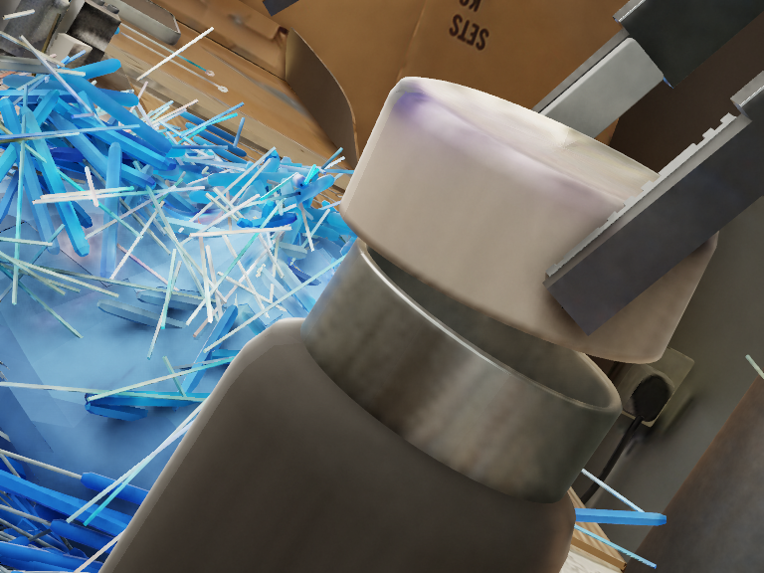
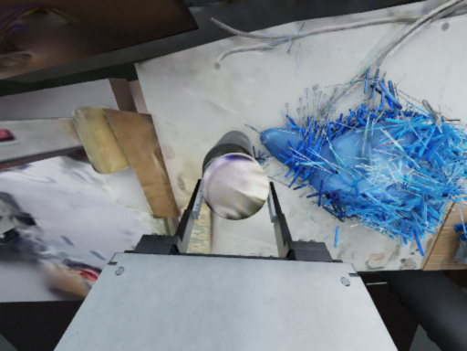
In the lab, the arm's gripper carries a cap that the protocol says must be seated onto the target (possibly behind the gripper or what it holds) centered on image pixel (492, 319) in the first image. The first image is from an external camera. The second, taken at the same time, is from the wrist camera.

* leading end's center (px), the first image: (501, 277)
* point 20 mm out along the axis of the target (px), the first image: (550, 230)
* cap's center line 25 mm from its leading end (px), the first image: (556, 160)
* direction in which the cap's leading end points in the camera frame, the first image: [-0.40, 0.88, 0.24]
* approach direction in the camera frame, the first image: [-0.53, 0.82, 0.21]
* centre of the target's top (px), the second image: (226, 179)
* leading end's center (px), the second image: (235, 182)
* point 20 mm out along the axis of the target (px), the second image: (224, 186)
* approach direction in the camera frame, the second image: [0.06, -0.35, 0.93]
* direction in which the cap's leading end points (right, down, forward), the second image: [0.05, -0.22, 0.97]
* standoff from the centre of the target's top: 5.6 mm
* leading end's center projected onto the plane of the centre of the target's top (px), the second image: (235, 180)
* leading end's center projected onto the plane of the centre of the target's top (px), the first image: (485, 301)
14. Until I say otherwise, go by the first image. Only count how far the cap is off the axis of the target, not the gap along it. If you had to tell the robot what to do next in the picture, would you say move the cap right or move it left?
I'd say move it right.
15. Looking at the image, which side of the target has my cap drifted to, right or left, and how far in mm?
Left, 3.0 mm
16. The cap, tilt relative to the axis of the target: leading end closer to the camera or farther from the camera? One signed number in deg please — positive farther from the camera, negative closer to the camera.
2
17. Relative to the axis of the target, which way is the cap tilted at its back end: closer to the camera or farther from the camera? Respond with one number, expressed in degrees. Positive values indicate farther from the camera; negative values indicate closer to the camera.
-2
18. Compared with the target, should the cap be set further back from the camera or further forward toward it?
Further forward
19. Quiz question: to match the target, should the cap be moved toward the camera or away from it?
Toward it
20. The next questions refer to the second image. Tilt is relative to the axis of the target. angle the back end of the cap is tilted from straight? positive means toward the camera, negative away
+8°
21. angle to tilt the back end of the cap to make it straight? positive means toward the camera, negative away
-8°
